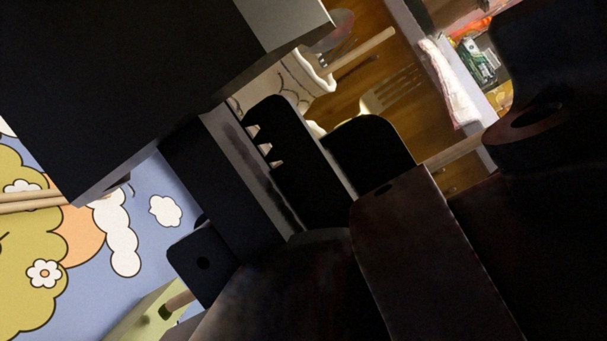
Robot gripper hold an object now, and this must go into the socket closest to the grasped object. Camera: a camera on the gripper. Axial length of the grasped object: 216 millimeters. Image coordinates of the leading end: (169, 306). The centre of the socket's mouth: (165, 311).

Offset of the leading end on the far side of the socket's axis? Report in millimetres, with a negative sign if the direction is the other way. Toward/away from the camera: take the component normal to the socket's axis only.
-10.6

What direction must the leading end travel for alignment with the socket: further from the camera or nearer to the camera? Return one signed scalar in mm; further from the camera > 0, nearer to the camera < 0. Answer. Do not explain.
10.6

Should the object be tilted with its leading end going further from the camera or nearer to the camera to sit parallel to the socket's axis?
further
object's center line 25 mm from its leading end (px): (202, 288)
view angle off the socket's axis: 40°
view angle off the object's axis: 45°
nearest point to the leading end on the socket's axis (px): (184, 301)
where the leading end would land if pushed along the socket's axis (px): (149, 317)
